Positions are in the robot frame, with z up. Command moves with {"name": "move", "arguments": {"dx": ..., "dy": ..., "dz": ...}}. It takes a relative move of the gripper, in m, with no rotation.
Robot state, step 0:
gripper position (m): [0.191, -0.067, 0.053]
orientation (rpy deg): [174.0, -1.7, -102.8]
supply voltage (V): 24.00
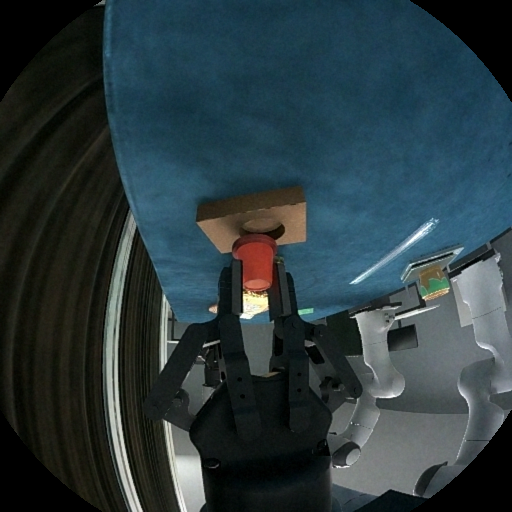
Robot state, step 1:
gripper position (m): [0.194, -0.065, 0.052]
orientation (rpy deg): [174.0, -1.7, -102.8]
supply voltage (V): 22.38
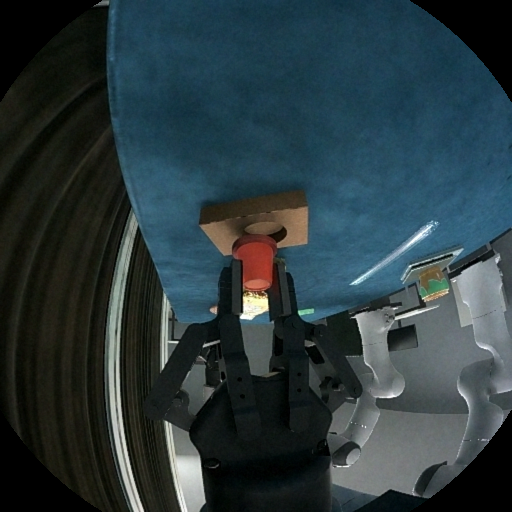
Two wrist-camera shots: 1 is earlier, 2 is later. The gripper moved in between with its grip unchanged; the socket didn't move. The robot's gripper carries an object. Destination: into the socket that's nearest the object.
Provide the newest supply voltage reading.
22.38 V
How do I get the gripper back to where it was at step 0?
{"name": "move", "arguments": {"dx": -0.003, "dy": -0.002, "dz": 0.001}}
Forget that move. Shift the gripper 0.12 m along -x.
{"name": "move", "arguments": {"dx": -0.120, "dy": 0.000, "dz": 0.000}}
